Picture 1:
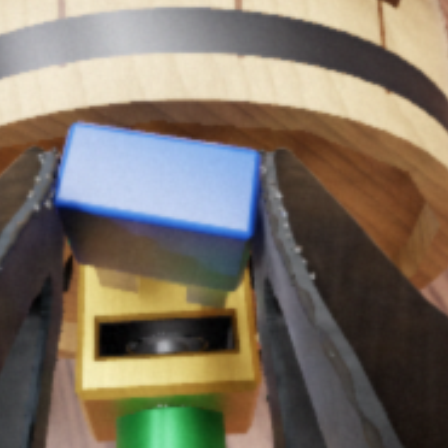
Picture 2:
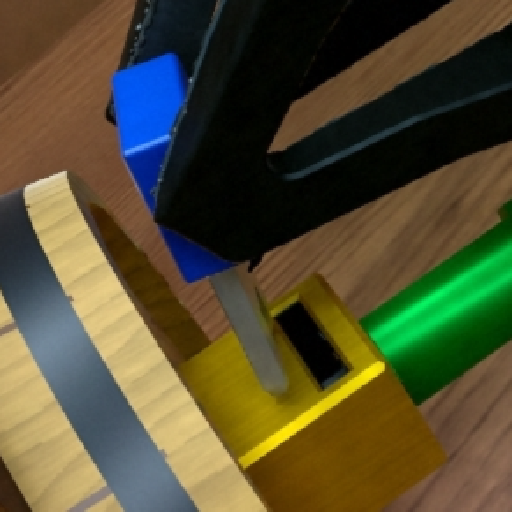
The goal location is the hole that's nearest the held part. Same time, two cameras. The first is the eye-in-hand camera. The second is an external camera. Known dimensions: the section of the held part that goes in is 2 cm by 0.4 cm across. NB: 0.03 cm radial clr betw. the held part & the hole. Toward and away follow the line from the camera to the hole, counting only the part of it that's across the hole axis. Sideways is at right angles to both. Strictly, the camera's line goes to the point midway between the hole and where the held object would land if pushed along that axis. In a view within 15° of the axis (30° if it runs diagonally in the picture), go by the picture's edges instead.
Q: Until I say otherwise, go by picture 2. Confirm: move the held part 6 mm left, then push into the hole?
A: No. That move goes the wrong way. Tilt the held part's back end 7.5° left, pivoting on its lower end. Turn it 12.4° counterclockwise, as seen from its back end. Move the held part 6 mm right. Then slide it straight in.
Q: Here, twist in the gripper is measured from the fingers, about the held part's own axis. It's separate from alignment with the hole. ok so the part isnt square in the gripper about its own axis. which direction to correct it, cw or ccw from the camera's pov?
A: ccw
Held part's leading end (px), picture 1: x=164, y=288
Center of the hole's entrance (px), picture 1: x=166, y=334
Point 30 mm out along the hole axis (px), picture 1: x=161, y=254
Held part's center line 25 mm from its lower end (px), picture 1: x=161, y=243
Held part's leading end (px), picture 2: x=271, y=357
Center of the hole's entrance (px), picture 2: x=308, y=340
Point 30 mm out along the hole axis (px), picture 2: x=221, y=212
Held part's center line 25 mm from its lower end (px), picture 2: x=216, y=240
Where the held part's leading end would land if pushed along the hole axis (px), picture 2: x=275, y=362
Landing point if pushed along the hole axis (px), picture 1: x=164, y=292
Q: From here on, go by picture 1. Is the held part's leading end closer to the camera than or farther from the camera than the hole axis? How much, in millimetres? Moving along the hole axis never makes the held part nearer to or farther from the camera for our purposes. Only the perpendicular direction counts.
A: 6 mm farther
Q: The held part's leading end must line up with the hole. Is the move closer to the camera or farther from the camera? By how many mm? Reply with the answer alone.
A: 6 mm closer
